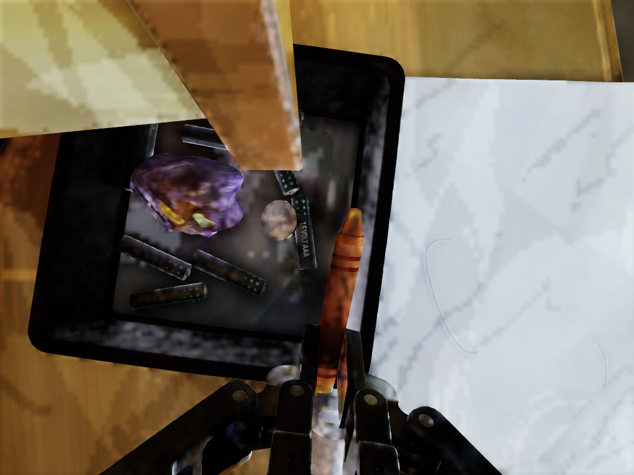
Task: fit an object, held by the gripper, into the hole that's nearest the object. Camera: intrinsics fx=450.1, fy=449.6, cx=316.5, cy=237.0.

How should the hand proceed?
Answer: Tilt the object's back end 6 deg nearer to the camera, pivoting on its leading end. Move the object 8.0 mm to the right and 1.6 mm nearer to the camera. Then guide it straight in.
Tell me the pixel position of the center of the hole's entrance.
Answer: (332, 416)
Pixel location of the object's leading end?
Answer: (320, 389)
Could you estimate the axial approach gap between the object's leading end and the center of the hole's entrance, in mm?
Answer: 13.1
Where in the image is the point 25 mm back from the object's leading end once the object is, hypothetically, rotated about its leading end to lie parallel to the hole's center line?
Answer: (328, 348)
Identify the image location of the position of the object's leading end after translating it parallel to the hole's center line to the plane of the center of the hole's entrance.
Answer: (316, 410)
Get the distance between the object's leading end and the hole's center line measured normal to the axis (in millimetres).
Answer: 8.1
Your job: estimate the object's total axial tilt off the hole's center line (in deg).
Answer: 6
